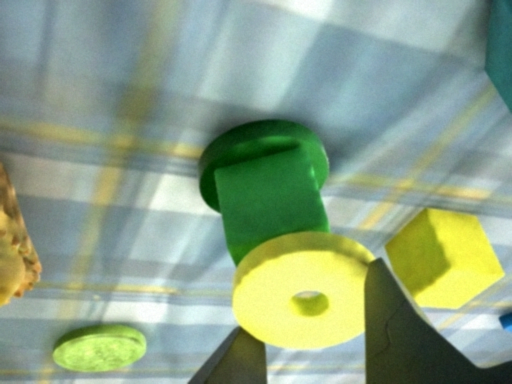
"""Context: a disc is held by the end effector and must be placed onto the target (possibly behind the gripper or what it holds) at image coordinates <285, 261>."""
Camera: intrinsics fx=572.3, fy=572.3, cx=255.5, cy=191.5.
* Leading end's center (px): (306, 283)
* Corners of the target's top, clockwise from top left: (225, 249), (329, 222), (337, 271), (247, 294)
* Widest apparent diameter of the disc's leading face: 149 px
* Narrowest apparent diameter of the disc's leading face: 98 px
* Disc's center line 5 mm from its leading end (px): (307, 297)
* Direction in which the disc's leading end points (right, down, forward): [-0.02, -0.64, 0.77]
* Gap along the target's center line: 8.1 mm
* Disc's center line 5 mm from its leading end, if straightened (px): (310, 298)
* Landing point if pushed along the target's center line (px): (300, 260)
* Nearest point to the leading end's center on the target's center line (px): (291, 284)
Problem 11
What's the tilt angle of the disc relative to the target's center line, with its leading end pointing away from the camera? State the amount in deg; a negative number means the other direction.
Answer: +14.2
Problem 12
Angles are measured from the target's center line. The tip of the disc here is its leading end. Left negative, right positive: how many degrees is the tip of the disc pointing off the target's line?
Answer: 6.3°
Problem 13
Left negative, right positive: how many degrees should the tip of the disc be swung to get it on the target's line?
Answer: -6.3°
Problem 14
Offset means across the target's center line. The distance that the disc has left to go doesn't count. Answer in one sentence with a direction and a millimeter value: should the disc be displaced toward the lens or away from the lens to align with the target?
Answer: It should be displaced 1.7 mm toward the lens.
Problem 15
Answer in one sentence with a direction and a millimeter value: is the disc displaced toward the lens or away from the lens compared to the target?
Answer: It is displaced 1.7 mm away from the lens.
